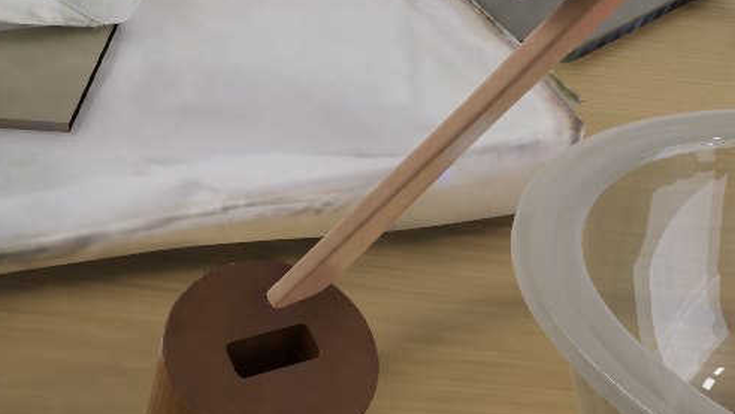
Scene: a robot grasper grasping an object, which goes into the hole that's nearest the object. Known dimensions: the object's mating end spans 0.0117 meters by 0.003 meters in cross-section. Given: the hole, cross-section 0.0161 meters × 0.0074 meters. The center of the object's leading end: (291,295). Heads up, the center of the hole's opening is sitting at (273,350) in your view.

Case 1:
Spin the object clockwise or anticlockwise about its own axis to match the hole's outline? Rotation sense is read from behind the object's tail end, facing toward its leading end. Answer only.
Clockwise
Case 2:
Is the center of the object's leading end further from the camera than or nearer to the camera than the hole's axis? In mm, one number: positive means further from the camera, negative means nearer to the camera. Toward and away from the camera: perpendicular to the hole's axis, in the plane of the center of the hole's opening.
0.5
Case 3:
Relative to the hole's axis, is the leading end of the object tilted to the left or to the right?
Left
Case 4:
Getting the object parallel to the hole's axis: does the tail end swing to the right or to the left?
Left
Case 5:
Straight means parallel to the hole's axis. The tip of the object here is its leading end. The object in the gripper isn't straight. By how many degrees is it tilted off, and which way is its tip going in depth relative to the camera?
2°, tip away from the camera
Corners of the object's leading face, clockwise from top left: (261,297), (312,277), (321,293), (270,313)
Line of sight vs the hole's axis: 33°
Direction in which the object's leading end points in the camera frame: [-0.42, 0.39, 0.82]
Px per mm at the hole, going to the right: 5.7
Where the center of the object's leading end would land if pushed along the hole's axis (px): (271,347)
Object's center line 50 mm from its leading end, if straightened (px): (370,90)
